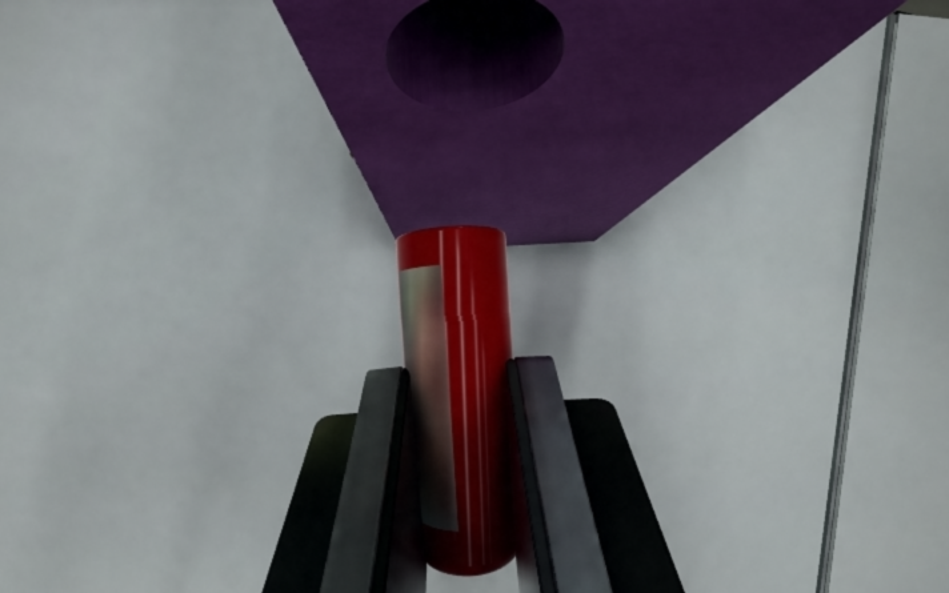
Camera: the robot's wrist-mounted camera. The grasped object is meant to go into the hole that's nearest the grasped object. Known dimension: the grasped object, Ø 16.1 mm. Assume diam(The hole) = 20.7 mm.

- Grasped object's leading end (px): [450, 237]
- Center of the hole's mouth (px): [474, 62]
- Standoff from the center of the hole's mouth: 17.1 mm
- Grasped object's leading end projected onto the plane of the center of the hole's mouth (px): [444, 125]
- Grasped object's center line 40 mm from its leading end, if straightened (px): [465, 516]

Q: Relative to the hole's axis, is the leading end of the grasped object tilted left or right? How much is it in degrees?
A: 0°

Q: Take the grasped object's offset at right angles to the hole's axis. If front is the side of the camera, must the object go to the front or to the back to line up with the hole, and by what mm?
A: To the front, 13.7 mm.

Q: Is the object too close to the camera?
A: No.

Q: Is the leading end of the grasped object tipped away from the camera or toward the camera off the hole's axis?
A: Toward

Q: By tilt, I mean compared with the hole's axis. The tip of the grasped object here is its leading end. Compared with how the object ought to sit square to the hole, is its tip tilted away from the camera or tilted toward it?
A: Toward it
